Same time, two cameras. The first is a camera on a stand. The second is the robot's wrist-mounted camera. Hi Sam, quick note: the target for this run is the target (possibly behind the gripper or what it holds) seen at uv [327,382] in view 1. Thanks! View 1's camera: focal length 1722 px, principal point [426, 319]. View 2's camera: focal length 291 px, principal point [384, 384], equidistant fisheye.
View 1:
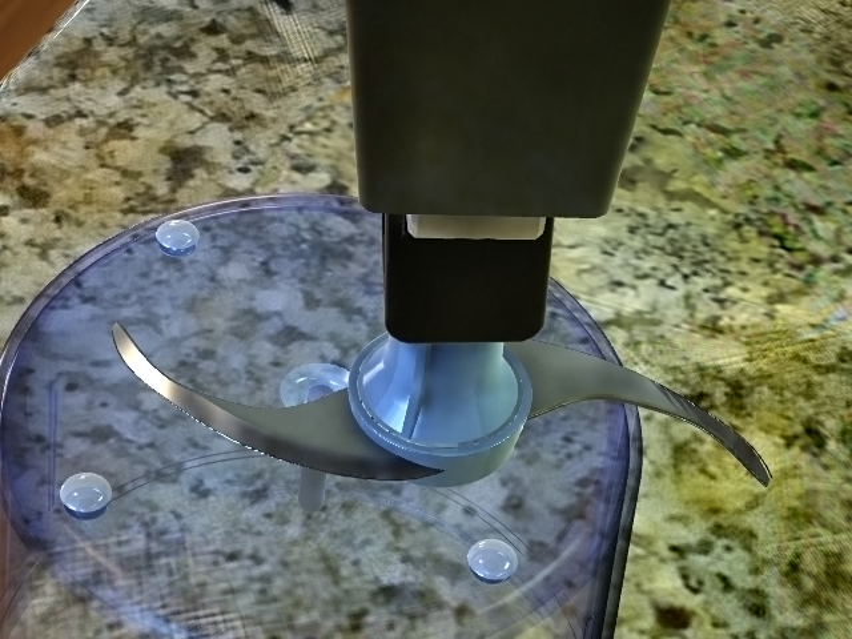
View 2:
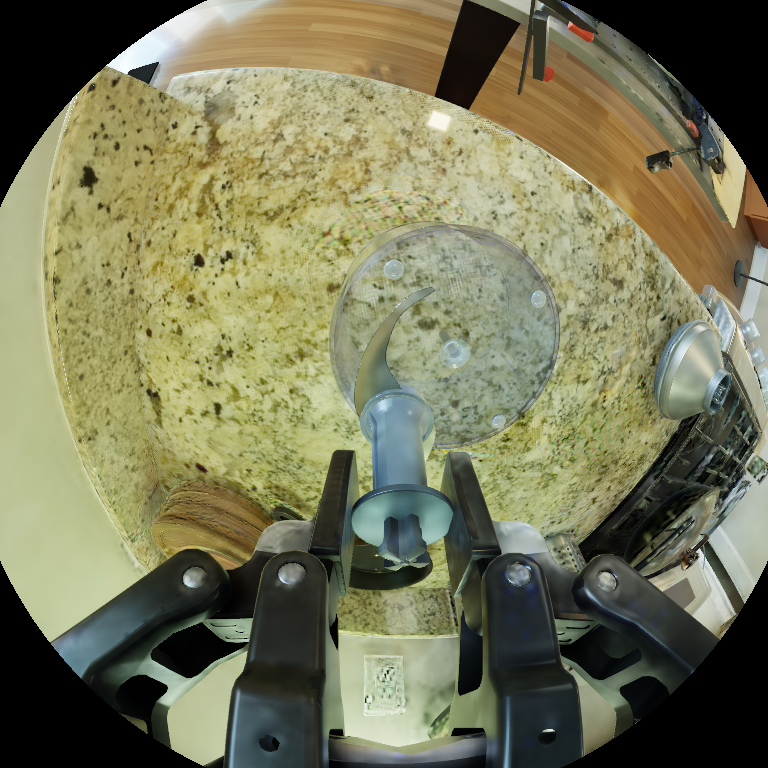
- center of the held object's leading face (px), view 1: [434, 427]
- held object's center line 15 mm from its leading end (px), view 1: [443, 360]
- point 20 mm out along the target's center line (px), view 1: [335, 298]
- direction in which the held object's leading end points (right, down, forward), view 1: [-0.08, 0.72, 0.68]
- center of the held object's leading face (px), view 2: [396, 411]
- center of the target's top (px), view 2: [456, 357]
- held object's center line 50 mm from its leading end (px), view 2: [401, 504]
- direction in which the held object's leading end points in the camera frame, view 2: [0.01, -0.44, 0.90]
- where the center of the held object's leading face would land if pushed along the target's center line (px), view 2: [394, 389]
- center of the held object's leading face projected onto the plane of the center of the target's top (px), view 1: [421, 508]

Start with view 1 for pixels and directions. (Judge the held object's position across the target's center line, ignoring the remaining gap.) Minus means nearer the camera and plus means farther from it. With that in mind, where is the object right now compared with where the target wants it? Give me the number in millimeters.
-26.7 mm

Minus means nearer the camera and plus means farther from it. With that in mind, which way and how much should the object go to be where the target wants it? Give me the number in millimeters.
+26.7 mm

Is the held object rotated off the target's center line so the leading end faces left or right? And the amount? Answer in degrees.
right, 1.5°

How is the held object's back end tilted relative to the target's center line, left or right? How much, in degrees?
left, 1.5°

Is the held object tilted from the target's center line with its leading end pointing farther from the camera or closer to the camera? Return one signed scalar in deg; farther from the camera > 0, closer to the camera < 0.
1.4

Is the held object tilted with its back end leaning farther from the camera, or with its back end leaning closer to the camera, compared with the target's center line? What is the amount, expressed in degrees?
closer, 1.4°

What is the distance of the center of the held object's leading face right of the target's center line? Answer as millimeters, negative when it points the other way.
18.9

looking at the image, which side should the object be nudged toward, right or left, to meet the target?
left
